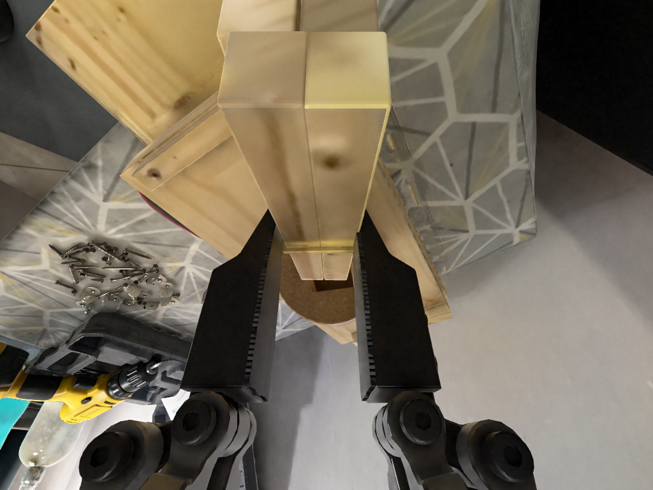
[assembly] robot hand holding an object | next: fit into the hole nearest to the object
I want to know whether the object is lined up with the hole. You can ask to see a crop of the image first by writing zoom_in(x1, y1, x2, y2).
zoom_in(230, 160, 410, 340)
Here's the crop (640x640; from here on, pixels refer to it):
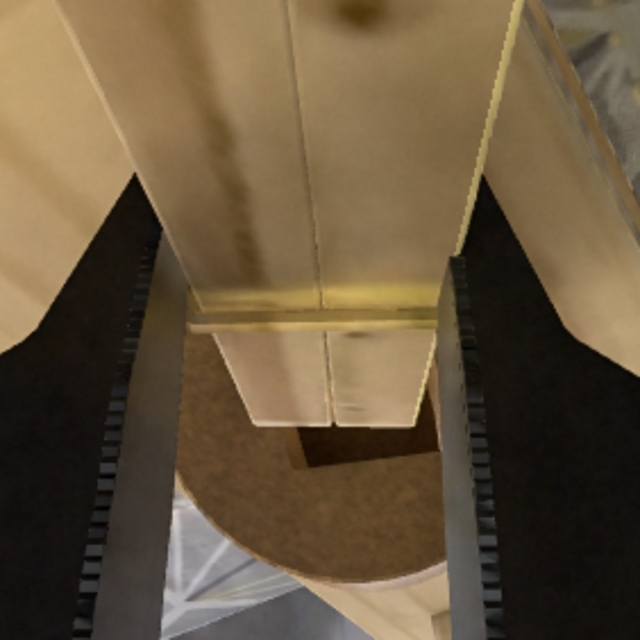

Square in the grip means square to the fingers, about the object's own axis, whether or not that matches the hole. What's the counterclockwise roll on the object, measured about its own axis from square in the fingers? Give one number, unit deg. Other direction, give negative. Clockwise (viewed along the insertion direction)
-1

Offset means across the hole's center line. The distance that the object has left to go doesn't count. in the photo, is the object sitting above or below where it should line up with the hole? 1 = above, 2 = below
1

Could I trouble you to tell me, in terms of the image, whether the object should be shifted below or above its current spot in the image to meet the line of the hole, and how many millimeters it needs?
Below, 1.7 mm

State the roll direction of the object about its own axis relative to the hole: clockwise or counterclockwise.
clockwise

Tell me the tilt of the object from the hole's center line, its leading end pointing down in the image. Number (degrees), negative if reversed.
1

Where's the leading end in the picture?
(327, 341)

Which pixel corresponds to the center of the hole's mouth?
(352, 376)

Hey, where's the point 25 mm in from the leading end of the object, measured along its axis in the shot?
(322, 284)

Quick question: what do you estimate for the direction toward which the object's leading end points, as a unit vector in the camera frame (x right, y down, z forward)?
[0.01, 0.32, 0.95]

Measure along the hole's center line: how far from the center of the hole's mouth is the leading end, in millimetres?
Unclear from nearly end-on: roughly 7 to 24 mm. A side view would settle it.

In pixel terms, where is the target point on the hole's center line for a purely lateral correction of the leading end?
(344, 351)

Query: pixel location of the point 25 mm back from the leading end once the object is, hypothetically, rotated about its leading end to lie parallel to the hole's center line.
(308, 287)

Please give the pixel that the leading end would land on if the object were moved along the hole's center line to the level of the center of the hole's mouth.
(336, 366)
